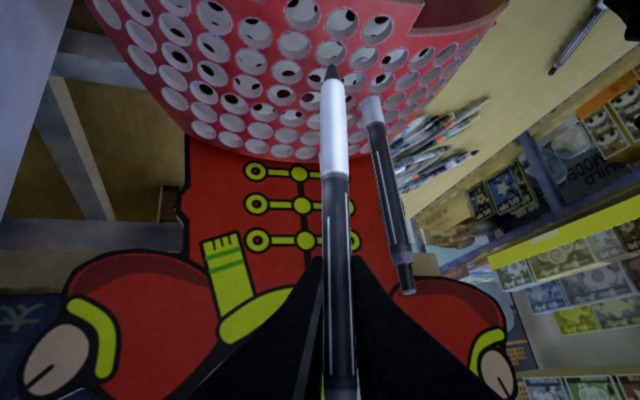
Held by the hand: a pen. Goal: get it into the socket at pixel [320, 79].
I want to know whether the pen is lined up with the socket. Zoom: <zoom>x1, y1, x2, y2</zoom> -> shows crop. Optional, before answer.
<zoom>280, 0, 410, 130</zoom>
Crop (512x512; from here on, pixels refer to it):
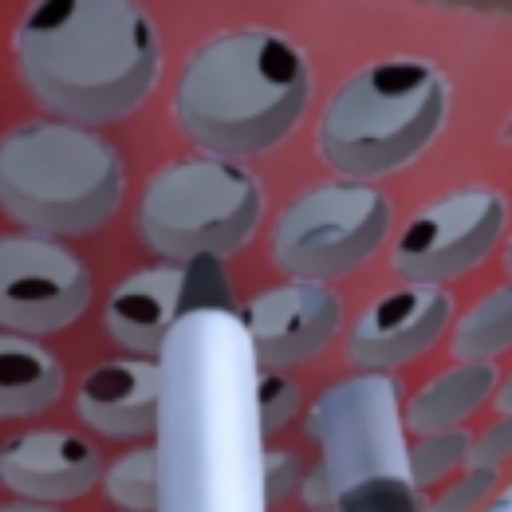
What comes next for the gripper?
Tilt the pen's rear end 6° right, pivoting on its leading end. Shift the pen 6 mm left and 9 mm to the far side. Then push it straight in.
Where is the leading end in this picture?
(204, 260)
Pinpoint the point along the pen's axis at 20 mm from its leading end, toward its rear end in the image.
(207, 397)
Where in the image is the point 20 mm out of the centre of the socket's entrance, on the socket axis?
(180, 439)
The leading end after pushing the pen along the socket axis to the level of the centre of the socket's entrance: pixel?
(201, 242)
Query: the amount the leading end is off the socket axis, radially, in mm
11
